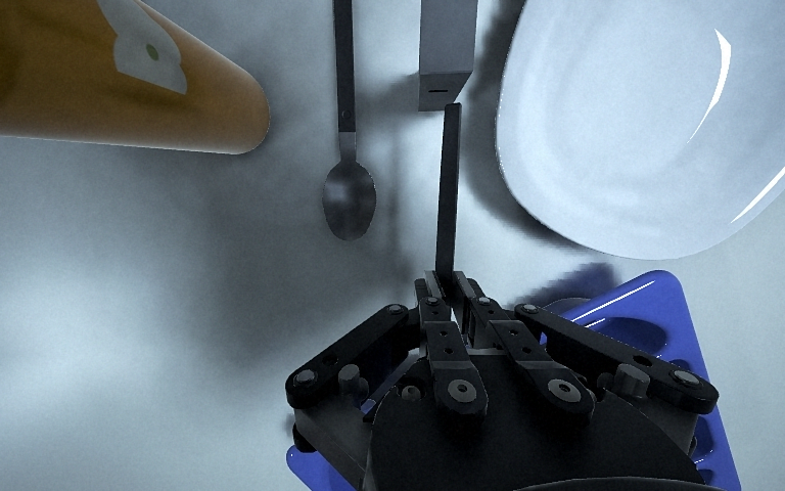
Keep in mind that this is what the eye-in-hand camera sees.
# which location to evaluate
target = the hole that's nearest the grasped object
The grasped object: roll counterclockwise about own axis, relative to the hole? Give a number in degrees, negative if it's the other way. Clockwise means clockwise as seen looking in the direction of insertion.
28
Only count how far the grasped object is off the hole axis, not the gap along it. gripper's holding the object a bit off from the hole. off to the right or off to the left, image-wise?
to the right
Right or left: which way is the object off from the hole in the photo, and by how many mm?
Right, 7.9 mm
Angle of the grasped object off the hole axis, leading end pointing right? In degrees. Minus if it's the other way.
1
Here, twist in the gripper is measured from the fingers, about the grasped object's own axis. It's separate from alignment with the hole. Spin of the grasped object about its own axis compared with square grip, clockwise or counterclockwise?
counterclockwise
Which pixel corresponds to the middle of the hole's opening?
(438, 91)
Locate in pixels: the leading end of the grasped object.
(453, 103)
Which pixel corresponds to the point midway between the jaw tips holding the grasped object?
(441, 284)
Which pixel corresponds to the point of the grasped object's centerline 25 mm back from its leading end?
(450, 154)
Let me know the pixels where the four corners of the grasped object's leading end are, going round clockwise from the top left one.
(444, 103), (460, 101), (462, 102), (446, 104)
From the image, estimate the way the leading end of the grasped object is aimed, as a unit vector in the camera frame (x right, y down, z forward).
[0.00, -0.96, -0.28]
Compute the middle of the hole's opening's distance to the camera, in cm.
16.1 cm
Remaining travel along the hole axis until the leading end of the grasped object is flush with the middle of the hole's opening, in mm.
6.7 mm
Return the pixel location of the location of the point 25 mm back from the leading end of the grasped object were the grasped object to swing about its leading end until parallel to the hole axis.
(450, 154)
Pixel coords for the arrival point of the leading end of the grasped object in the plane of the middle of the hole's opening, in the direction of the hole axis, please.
(454, 88)
